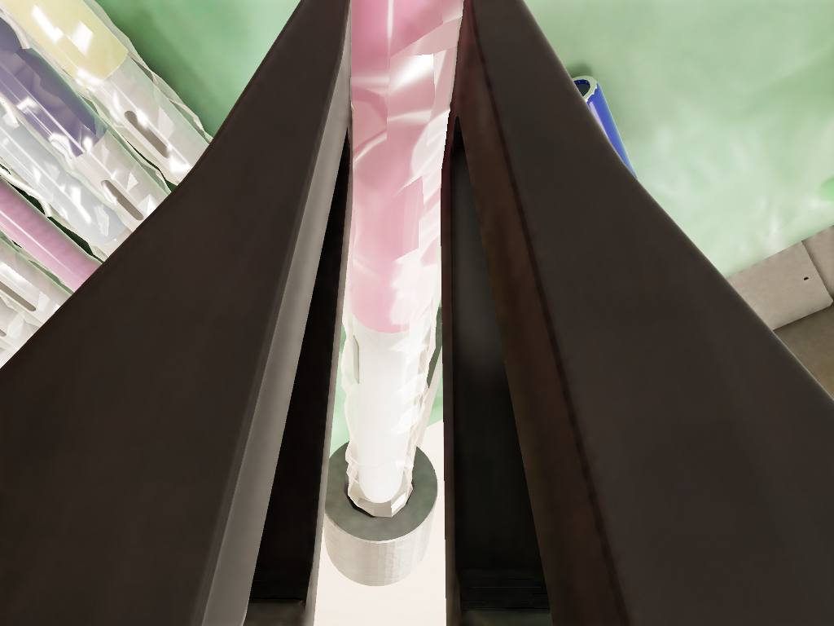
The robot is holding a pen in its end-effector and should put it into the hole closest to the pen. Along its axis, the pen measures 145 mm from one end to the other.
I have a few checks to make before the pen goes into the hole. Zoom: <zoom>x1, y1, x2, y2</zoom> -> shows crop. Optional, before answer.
<zoom>270, 320, 560, 610</zoom>
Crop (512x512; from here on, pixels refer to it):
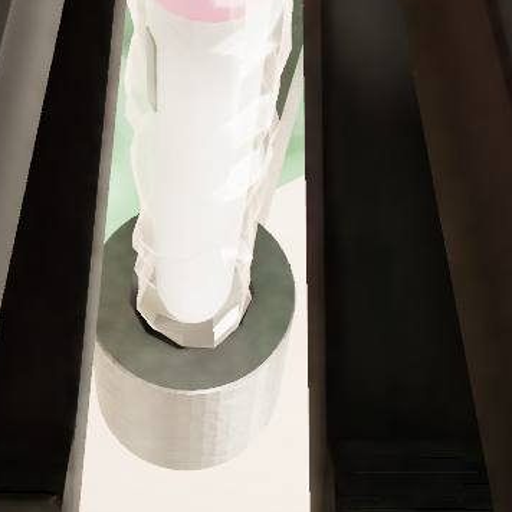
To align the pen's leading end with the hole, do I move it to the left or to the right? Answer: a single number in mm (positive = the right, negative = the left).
-0.3
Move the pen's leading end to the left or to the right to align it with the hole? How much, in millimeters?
0.3 mm left
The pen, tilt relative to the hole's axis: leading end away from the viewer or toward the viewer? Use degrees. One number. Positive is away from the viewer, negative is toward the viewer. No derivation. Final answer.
+5
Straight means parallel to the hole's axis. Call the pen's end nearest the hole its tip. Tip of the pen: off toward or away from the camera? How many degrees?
Away, 5°
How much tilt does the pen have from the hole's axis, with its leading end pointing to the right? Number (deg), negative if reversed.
0
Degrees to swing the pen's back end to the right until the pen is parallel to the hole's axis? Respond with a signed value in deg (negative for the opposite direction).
0
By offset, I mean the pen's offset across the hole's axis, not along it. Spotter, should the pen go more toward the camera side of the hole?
No
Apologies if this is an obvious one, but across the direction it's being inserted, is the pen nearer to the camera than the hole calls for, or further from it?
nearer
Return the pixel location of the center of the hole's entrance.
(191, 289)
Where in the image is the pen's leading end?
(193, 295)
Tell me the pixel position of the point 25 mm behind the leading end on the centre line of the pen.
(197, 223)
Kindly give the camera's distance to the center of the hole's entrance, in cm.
17.6 cm
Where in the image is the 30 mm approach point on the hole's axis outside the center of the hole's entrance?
(196, 182)
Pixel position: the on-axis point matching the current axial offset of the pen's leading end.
(192, 278)
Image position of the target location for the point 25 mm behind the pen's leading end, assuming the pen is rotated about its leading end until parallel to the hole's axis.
(197, 206)
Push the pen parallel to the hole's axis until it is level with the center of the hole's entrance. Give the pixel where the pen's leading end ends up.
(193, 306)
